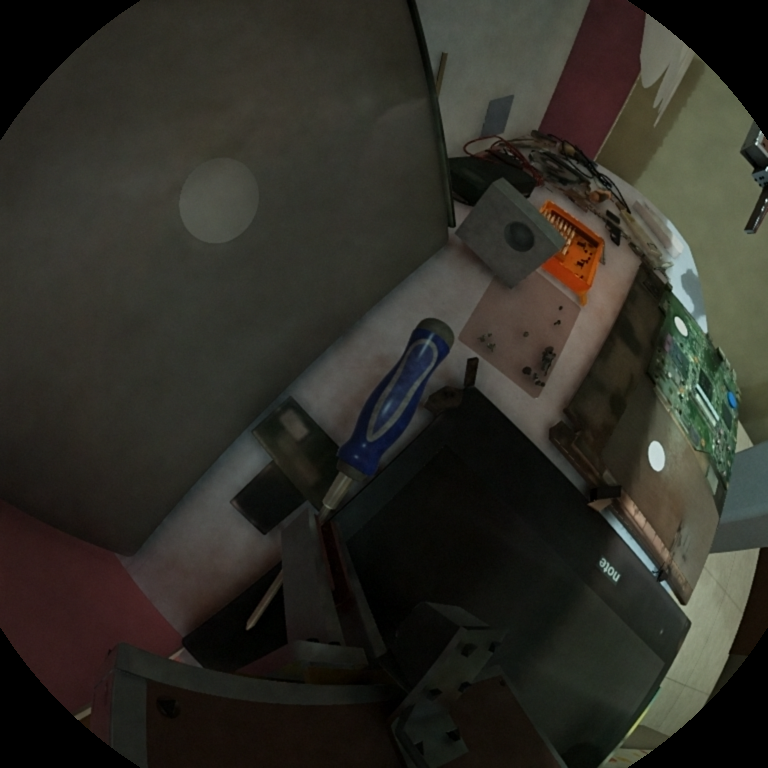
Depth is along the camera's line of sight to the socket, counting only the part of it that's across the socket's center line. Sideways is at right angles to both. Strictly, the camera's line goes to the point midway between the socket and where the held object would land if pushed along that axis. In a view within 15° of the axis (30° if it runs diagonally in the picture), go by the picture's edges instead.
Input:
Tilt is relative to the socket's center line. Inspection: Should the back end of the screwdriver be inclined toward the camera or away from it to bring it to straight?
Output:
The back end should be inclined 6° toward the camera.

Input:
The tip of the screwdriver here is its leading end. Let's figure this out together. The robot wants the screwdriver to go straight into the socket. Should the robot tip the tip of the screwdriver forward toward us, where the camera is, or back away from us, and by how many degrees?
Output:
Back away from us, 6 degrees.

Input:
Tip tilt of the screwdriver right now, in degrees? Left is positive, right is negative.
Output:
+12°

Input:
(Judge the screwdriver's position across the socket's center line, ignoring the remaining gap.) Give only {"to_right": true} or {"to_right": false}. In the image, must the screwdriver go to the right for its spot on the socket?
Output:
{"to_right": false}
